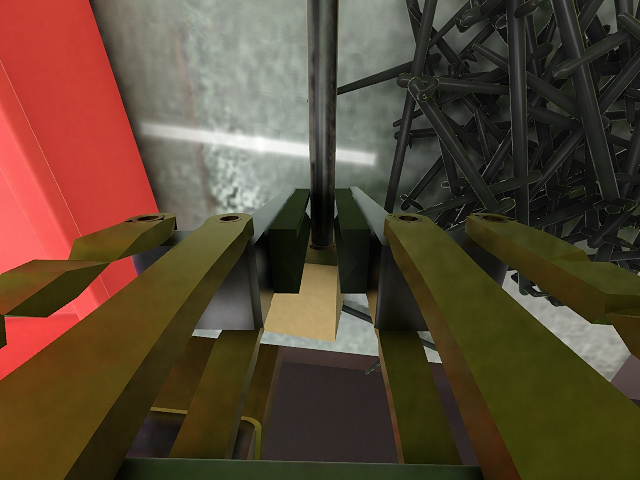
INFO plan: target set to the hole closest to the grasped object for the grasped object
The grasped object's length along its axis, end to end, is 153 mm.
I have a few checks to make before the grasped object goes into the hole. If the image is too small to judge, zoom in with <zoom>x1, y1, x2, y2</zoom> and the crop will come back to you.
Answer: <zoom>280, 150, 380, 250</zoom>
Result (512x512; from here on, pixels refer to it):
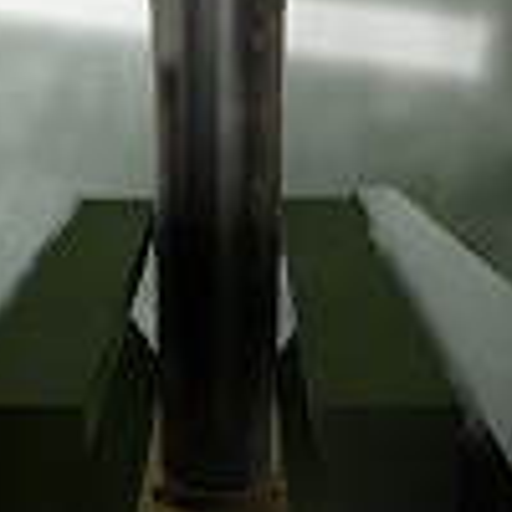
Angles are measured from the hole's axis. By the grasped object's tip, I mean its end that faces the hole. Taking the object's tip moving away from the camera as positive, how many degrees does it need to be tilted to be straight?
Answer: -3°
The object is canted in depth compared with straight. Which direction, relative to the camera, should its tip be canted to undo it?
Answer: Toward the camera
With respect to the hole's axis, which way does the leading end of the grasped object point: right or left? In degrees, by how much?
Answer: 0°
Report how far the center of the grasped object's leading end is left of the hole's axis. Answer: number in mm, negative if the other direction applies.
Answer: 0
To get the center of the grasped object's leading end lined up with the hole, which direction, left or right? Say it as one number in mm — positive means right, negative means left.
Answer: 0
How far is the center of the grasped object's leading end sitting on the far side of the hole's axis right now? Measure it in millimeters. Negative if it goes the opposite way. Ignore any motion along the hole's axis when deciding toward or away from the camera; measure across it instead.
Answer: -2
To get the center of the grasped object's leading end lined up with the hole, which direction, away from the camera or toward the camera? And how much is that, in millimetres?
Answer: away, 2 mm
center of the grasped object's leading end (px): x=217, y=481
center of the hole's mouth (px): x=216, y=493
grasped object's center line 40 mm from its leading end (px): x=217, y=102
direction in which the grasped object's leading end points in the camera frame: [0.00, 0.91, 0.41]
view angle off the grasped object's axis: 65°
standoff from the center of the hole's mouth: 2 mm
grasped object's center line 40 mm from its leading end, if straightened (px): x=219, y=99
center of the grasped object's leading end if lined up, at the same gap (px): x=216, y=476
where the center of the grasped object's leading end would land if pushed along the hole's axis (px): x=217, y=498
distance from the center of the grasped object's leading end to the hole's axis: 2 mm
